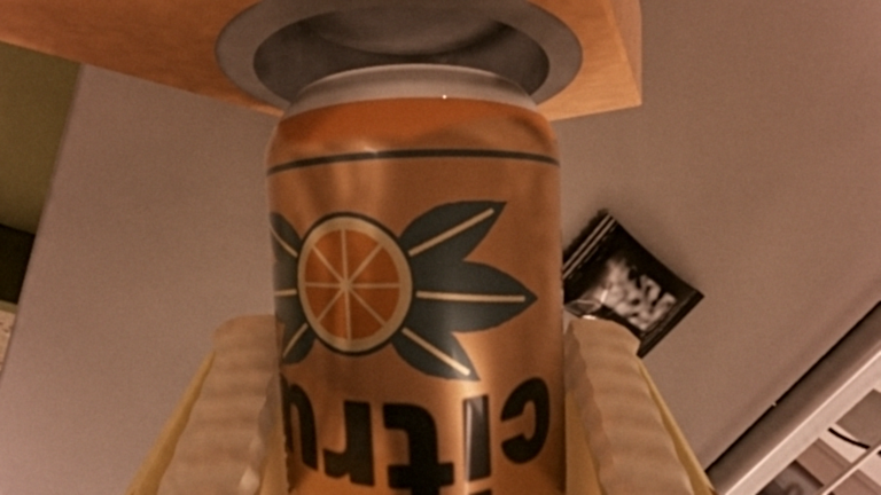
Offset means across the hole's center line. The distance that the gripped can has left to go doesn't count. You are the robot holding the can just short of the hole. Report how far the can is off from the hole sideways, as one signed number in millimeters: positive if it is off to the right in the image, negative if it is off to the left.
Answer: +1.4 mm
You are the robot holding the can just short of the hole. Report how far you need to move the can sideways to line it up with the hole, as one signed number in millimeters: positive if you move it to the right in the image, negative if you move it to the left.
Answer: -1.4 mm
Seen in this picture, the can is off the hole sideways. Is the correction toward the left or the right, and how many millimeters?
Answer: Toward the left, 1.4 mm
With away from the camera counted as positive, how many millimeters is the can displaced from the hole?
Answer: -3.9 mm
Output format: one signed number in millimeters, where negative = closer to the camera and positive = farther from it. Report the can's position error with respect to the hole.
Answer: -3.9
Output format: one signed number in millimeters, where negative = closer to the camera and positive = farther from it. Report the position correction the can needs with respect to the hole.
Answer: 3.9
